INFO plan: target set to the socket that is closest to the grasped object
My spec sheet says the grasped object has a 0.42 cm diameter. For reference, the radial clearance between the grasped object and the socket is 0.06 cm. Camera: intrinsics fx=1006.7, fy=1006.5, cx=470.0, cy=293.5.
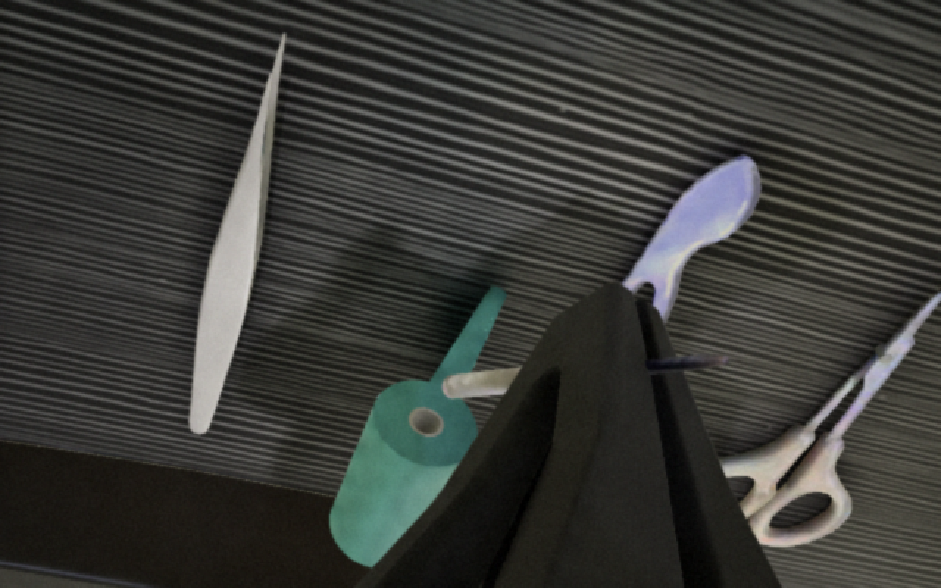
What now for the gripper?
Swing the grasped object's tail end 21.3° left and 30.8° farther from the camera, pivoting on its leading end. Shift the grasped object 1 mm left and 2 mm closer to the camera. Then push it straight in.
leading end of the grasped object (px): (451, 386)
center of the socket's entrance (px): (426, 421)
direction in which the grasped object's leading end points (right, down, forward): [-0.44, 0.13, 0.89]
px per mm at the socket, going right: 5.5
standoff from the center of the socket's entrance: 9 mm
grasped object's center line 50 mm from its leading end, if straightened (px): (554, 169)
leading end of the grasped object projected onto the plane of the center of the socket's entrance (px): (436, 419)
